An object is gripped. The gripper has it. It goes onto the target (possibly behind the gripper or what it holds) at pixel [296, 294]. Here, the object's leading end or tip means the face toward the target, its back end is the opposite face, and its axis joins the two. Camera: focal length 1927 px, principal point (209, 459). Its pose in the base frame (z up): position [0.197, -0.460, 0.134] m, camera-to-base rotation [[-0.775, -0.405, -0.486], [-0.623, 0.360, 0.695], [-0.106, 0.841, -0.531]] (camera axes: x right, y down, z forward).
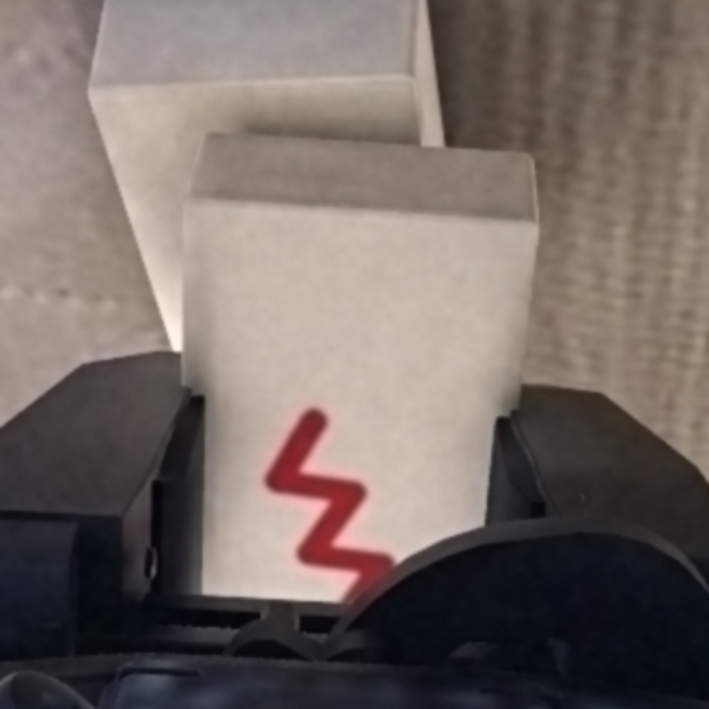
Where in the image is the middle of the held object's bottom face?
(348, 430)
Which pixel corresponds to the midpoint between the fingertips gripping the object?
(345, 477)
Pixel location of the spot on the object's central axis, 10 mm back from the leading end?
(343, 485)
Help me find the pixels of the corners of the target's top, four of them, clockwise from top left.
(80, 91), (419, 73), (469, 457), (204, 460)
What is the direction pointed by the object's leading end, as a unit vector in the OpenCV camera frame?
[0.11, -0.52, 0.85]
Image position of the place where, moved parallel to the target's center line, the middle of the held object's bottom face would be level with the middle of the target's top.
(359, 301)
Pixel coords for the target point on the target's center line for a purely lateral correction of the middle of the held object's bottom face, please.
(283, 423)
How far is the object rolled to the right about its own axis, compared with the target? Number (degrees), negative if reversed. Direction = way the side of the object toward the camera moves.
9
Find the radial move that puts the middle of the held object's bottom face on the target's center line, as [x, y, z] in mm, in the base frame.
[5.1, 3.8, 0.0]
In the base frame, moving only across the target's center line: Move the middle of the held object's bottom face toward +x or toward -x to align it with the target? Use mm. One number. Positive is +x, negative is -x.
5.1
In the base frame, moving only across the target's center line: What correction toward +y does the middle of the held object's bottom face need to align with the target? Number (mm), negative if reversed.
3.8
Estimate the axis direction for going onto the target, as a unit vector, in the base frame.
[0.00, 0.00, -1.00]
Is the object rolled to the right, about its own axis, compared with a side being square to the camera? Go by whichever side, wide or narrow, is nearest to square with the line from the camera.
no
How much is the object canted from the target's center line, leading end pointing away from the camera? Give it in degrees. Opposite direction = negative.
26
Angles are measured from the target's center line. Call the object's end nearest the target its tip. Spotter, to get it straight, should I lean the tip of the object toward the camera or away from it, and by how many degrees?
Toward the camera, 26°
